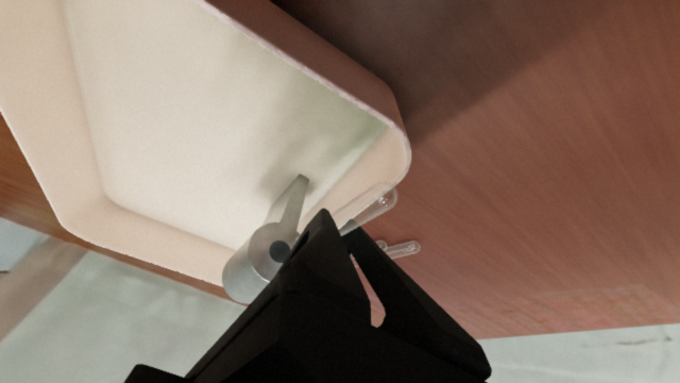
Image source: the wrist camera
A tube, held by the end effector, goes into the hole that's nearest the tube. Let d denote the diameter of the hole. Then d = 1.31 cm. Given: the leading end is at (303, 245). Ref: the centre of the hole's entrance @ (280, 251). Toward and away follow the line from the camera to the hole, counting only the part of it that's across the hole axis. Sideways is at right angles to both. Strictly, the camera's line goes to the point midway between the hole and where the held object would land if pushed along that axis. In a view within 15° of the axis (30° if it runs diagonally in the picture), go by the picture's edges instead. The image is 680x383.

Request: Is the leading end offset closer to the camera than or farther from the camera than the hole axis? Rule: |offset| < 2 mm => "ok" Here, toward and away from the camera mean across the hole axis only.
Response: farther
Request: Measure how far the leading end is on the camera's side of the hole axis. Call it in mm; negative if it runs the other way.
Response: -9
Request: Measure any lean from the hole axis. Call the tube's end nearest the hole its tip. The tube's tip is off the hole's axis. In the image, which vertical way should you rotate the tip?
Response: Down
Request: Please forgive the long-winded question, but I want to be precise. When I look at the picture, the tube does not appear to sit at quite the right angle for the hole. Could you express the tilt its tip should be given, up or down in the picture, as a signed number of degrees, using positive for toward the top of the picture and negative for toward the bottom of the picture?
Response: -2.0°
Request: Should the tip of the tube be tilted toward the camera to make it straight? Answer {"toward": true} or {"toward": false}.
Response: {"toward": true}
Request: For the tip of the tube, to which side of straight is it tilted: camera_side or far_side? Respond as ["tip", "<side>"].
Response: ["tip", "far_side"]
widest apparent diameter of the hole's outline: 23 px
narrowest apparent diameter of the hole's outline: 21 px
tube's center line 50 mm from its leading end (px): (355, 213)
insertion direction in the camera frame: [-0.57, 0.48, 0.67]
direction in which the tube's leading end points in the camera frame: [-0.55, 0.43, 0.72]
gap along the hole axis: 8 mm
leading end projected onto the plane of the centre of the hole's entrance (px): (297, 250)
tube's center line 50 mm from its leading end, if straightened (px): (356, 206)
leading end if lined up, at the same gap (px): (286, 246)
